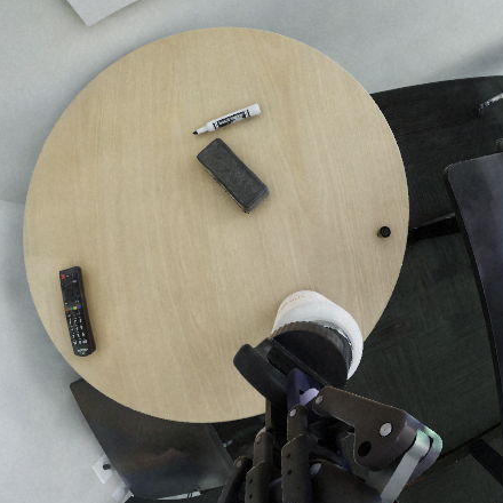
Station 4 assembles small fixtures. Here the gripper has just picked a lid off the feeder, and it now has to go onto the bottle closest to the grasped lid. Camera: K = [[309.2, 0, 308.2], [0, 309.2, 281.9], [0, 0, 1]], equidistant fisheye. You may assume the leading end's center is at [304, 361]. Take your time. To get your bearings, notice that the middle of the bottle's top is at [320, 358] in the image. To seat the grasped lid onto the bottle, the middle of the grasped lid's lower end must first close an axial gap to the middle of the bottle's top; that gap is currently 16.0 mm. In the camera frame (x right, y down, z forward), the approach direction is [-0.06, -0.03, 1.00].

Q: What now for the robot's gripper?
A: Tilt the lid's rear end 11° to the right and 7° nearer to the camera, pivoting on its leading end. Shift the lid 13.1 mm to the right and 5.8 mm further from the camera. Then slide it straight on.
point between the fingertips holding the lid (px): [291, 388]
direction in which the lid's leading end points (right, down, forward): [0.10, -0.19, 0.98]
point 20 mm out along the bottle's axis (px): [322, 364]
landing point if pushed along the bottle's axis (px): [303, 356]
